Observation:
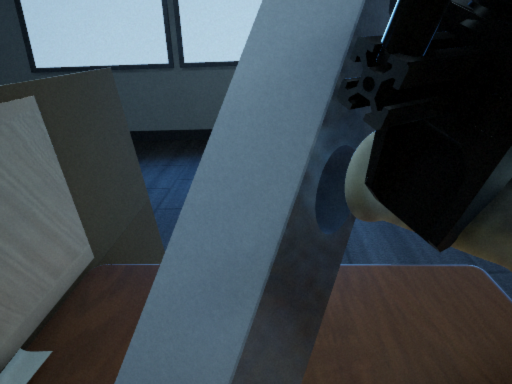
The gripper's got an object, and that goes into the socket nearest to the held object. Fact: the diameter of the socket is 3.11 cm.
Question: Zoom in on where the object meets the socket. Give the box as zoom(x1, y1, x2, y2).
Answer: zoom(202, 40, 512, 350)
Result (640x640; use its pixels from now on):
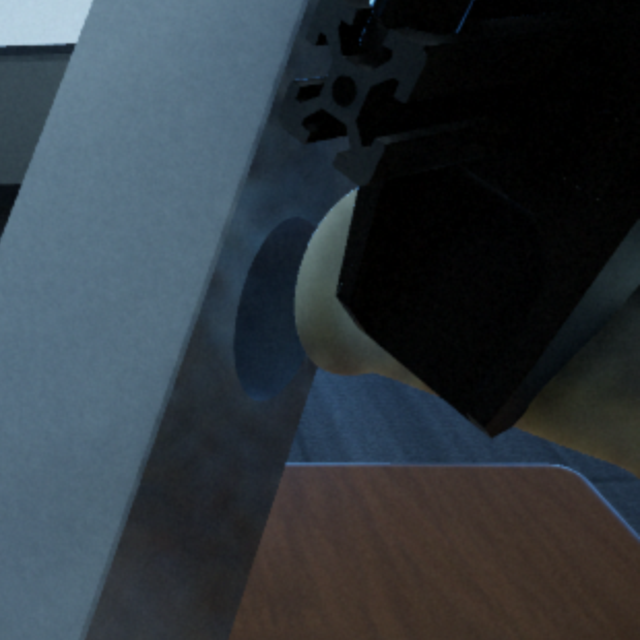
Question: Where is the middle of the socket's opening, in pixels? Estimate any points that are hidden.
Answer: [282, 310]
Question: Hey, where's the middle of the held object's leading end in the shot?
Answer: [362, 280]
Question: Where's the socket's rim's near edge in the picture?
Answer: [238, 303]
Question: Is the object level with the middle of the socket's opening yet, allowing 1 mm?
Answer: no
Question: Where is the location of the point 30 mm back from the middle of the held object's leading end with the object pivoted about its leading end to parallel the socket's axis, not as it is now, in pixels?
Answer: [584, 322]
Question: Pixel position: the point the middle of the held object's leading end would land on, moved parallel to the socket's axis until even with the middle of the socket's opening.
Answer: [285, 266]
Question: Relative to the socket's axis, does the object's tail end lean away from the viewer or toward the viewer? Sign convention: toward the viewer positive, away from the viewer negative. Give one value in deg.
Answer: 16
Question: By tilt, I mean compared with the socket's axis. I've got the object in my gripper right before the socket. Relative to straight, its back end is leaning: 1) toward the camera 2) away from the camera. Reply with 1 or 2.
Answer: 1
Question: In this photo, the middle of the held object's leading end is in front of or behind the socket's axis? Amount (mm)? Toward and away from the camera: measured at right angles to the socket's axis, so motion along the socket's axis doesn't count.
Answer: in front, 2.5 mm
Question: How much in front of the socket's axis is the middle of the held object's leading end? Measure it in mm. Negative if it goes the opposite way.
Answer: 2.5
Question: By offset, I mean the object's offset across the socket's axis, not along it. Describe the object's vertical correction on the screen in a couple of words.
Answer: Move it down
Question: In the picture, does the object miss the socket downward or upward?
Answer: It misses upward in the picture.
